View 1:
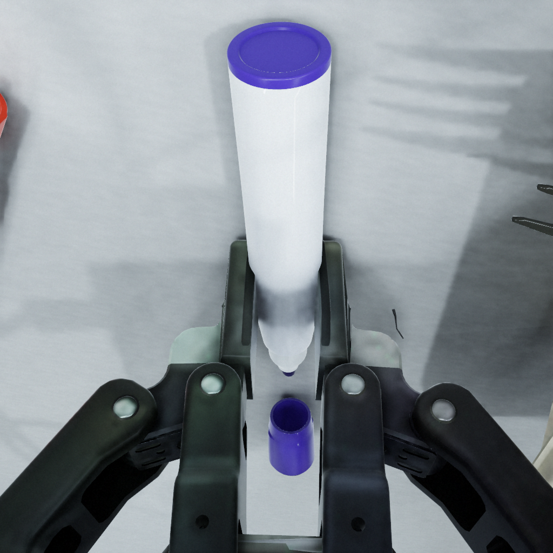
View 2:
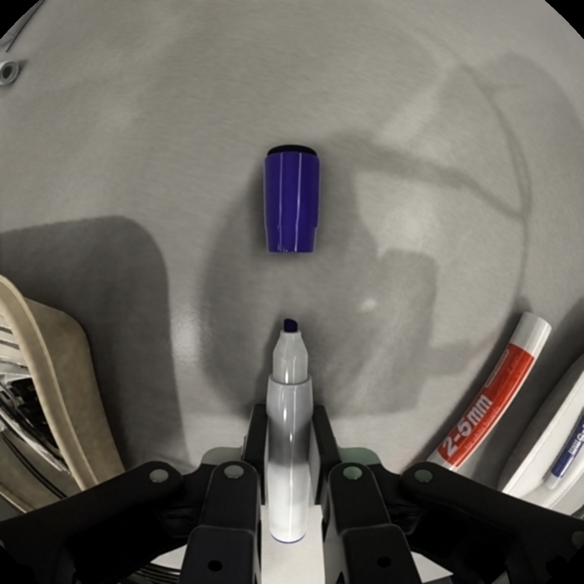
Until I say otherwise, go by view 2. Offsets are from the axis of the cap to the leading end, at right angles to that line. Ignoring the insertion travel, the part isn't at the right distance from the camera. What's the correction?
Bring it closer to the camera.
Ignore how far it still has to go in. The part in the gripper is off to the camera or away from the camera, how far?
Away from the camera, 3 mm.
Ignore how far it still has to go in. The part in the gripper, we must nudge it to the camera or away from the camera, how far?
To the camera, 3 mm.
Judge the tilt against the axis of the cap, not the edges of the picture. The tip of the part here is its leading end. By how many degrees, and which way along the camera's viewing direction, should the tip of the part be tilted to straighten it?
4.3° toward the camera
